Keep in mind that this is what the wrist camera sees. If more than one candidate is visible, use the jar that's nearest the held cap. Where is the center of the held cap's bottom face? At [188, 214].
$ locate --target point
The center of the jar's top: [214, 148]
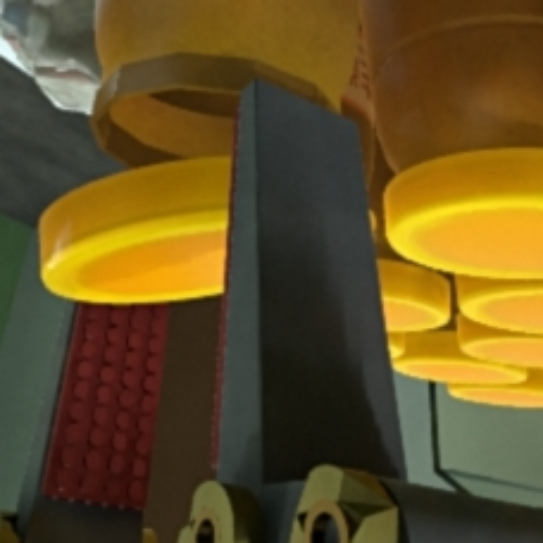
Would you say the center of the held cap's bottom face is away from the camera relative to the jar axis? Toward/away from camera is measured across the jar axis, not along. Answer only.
Yes
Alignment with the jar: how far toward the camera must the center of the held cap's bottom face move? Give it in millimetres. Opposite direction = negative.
5.9
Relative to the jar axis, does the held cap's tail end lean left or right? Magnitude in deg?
15° right
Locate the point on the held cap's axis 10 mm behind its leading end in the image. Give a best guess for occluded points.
[194, 263]
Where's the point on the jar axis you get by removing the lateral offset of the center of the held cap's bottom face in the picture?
[206, 207]
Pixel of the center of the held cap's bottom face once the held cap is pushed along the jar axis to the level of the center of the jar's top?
[196, 157]
